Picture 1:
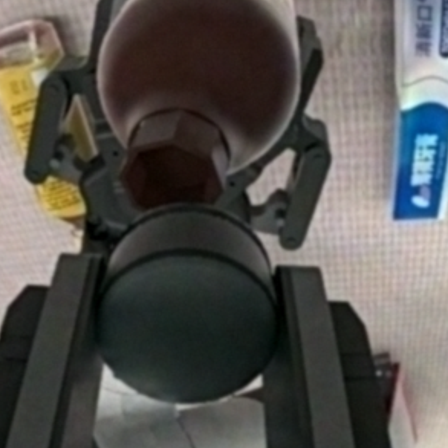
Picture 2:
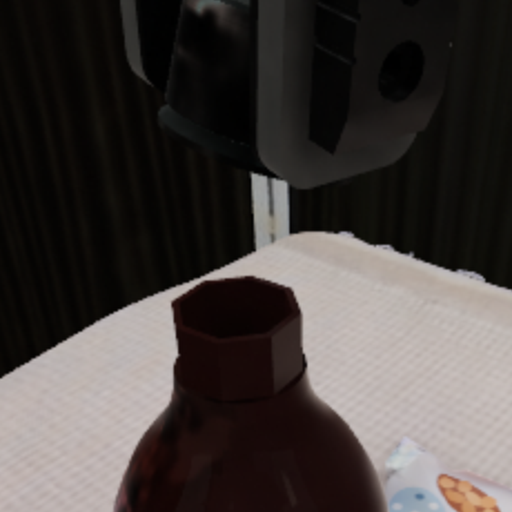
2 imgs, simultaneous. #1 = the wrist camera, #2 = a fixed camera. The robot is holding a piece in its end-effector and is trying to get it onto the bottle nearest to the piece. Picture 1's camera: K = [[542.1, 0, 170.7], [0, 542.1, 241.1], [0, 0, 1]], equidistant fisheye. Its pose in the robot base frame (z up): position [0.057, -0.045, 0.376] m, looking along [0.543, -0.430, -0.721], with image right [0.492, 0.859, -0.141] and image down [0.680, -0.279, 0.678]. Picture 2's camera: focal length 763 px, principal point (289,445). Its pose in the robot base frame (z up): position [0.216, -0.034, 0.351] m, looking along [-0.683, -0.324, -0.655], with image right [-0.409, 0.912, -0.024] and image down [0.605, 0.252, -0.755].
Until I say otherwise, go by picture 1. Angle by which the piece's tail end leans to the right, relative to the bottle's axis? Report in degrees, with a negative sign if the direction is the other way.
2
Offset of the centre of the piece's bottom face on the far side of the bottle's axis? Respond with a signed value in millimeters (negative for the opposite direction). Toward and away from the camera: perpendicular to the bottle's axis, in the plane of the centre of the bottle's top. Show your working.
Picture 1: leading end at (188,280), bottle at (170,183)
Picture 2: leading end at (258,146), bottle at (236,306)
Let g be the gap along the axis, d the offset away from picture 1's camera, and s the offset to the right in picture 1
s ≈ 7.2 mm
In picture 1 it looks 16.0 mm out along the axis: 0.61 g + 0.79 d - 0.04 s = 16.0
In picture 2 it looks 22.8 mm out along the axis: 0.86 g - 0.2 d - 0.47 s = 22.8
Solving: g = 29.9 mm, d = -2.5 mm
Answer: -2.5
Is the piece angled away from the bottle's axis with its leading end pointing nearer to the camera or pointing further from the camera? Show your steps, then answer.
Leading end at (188,280)
10 mm back along its center line: (187,311)
If it were straight, that would be at (181,324)
The difference has a component of 11.9 px nearer to the camera
At about 3.8 px/mm, that's 11.9 / 3.8 = 3.1 mm
Its tail end leans asin(3.1 / 10) = 18° that way, so its leading end points further from the camera
Answer: further
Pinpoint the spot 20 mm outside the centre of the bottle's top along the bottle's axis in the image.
(155,245)
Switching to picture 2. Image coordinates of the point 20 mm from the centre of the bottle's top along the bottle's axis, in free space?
(227,197)
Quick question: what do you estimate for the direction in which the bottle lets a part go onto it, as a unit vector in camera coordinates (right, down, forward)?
[0.02, 0.76, 0.65]
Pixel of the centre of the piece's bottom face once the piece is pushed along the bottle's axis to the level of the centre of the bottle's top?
(267,321)
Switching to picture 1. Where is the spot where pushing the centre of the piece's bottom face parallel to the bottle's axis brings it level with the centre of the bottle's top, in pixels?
(204,180)
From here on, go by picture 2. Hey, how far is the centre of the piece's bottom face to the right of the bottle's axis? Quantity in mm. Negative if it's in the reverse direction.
5.3
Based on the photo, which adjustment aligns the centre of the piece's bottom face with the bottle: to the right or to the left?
left
